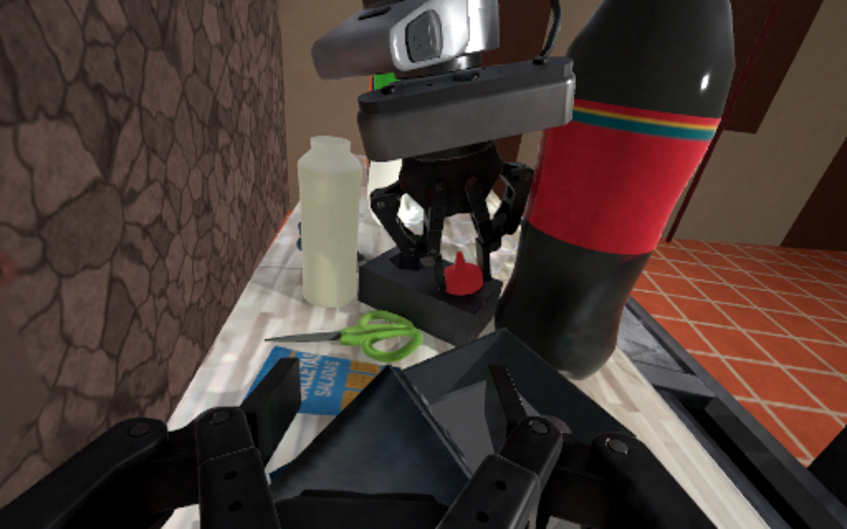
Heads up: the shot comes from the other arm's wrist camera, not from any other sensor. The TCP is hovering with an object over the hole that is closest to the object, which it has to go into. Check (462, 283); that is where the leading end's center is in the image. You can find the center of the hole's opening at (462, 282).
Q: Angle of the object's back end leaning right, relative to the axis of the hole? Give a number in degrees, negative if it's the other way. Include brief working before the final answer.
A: Leading end at (462, 283)
30 mm back along its center line: (459, 256)
If it were straight, that would be at (468, 255)
The difference has a component of 8.1 px left
At about 1.09 px/mm, that's 8.1 / 1.09 = 7.4 mm
Its back end leans asin(7.4 / 30) = 14° that way, so its leading end points right
Answer: -14
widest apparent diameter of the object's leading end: 41 px
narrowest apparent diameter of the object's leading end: 23 px
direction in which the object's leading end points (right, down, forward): [0.15, 0.85, 0.50]
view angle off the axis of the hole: 60 degrees
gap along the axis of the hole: 6.4 mm
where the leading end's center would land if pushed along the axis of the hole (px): (461, 288)
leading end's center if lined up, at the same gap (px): (463, 276)
